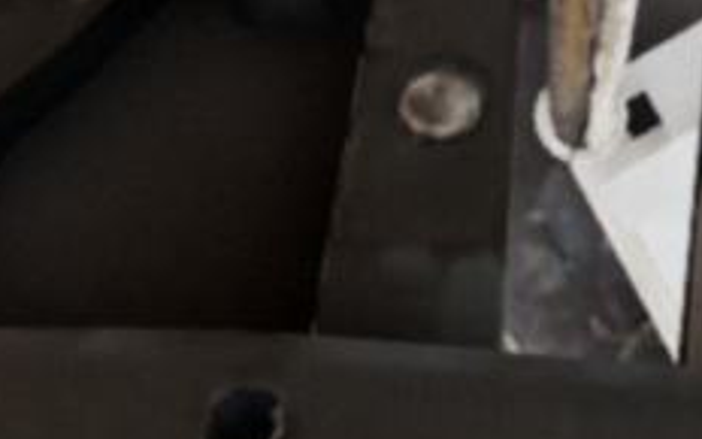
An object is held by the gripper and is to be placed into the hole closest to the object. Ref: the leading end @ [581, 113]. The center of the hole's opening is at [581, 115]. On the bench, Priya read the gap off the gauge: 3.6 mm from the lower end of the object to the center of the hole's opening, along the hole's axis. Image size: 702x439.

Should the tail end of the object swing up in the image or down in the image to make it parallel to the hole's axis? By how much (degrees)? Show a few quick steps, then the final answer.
Leading end at [581, 113]
50 mm back along its center line: [589, 37]
If it were straight, that would be at [577, 110]
The difference has a component of 73.4 px up in the image
At about 5.43 px/mm, that's 73.4 / 5.43 = 13.5 mm
Its tail end leans asin(13.5 / 50) = 16° that way, so its leading end points down in the image
Final answer: down, 16°

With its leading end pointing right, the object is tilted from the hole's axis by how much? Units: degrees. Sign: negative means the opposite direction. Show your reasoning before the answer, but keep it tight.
Leading end at [581, 113]
50 mm back along its center line: [589, 37]
If it were straight, that would be at [577, 110]
The difference has a component of 10.9 px right
At about 5.32 px/mm, that's 10.9 / 5.32 = 2.0 mm
Its tail end leans asin(2.0 / 50) = 2° that way, so its leading end points left
Final answer: -2
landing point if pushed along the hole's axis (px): [581, 113]
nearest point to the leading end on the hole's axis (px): [580, 115]
